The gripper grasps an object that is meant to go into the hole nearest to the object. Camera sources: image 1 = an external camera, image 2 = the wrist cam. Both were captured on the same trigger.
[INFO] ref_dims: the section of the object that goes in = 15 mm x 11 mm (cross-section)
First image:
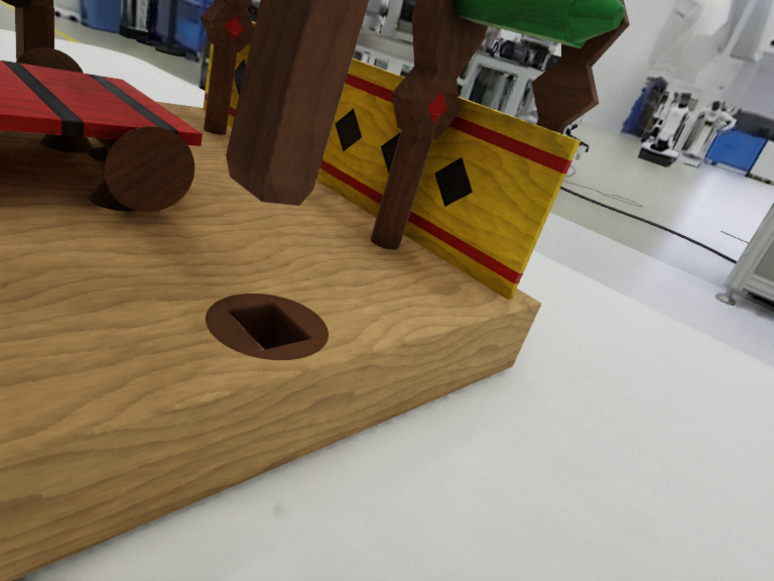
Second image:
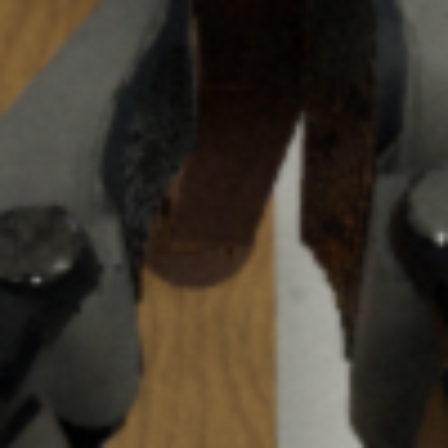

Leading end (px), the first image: [264, 191]
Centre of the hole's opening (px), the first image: [269, 323]
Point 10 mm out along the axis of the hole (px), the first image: [277, 286]
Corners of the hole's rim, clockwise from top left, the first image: [229, 310], [273, 303], [309, 337], [264, 347]
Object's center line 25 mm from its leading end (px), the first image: [299, 57]
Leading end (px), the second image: [209, 223]
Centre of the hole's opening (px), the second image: [194, 226]
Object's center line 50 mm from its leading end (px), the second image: [240, 105]
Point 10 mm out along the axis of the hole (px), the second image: [197, 214]
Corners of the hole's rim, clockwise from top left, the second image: [158, 199], [230, 202], [229, 254], [156, 251]
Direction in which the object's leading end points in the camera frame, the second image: [-0.09, 0.52, 0.85]
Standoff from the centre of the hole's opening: 32.3 mm
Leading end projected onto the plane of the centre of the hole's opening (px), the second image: [196, 262]
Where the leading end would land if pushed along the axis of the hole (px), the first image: [239, 331]
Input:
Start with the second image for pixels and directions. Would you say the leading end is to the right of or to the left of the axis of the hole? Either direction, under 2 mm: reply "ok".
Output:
ok
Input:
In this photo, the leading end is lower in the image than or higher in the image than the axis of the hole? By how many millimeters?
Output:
Lower, 8.0 mm
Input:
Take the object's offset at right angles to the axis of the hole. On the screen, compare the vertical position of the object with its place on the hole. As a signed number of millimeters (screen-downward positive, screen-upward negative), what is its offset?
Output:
+8.0 mm
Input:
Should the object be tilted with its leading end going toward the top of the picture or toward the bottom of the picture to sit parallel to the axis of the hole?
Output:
Up
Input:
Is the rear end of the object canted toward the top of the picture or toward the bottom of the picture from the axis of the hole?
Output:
Up
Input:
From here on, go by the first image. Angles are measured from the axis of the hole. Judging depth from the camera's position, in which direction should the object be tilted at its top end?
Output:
Toward the camera's position
